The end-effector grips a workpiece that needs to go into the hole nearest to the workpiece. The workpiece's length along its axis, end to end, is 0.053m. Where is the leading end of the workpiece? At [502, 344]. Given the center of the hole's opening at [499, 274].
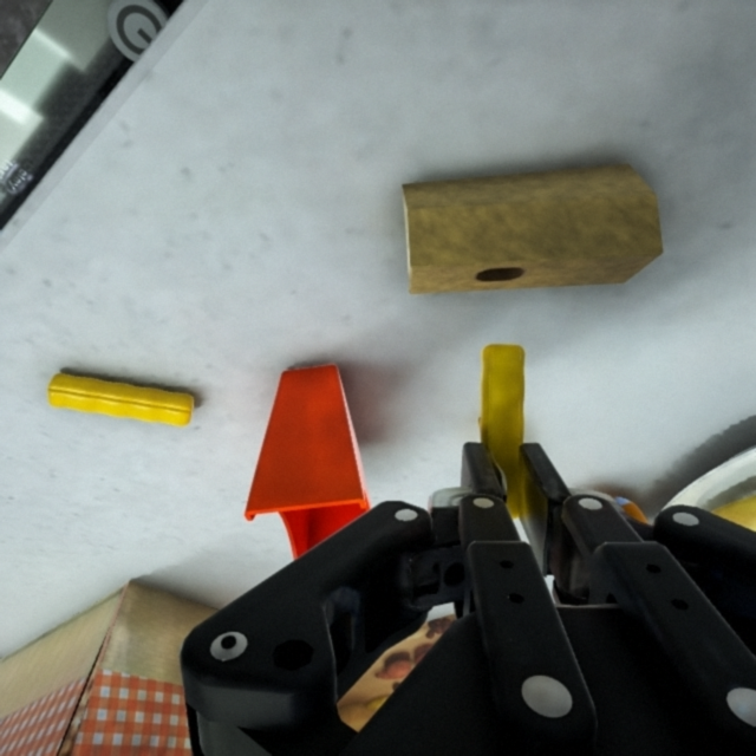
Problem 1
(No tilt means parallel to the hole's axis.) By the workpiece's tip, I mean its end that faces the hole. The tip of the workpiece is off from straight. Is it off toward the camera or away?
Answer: toward
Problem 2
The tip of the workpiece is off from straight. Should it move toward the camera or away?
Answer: away
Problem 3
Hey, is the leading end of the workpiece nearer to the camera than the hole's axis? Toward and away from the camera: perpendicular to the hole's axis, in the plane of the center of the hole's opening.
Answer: no
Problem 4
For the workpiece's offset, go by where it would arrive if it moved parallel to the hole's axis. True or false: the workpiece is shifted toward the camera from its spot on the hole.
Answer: False
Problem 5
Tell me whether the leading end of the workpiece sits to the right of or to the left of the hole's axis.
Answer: left
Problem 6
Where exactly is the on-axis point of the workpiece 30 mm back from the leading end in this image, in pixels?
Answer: [501, 441]
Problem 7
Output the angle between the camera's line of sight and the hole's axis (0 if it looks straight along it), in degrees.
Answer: 71.9 deg
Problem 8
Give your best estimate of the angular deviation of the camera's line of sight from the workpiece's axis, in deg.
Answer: 85.5 deg
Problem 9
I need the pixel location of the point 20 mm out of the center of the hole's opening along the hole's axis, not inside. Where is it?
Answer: [504, 340]
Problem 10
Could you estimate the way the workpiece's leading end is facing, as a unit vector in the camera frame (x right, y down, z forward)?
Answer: [0.02, -1.00, 0.02]
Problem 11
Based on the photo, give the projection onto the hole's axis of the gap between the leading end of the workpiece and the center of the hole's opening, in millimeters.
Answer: 19.6 mm
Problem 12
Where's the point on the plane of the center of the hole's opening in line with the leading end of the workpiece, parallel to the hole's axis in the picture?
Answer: [498, 283]
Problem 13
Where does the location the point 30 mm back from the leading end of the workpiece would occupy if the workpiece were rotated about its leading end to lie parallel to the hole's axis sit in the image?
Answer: [510, 442]
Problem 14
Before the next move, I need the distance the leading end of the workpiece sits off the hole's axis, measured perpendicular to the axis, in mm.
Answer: 8.4 mm
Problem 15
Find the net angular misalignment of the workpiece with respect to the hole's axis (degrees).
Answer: 8.1 deg
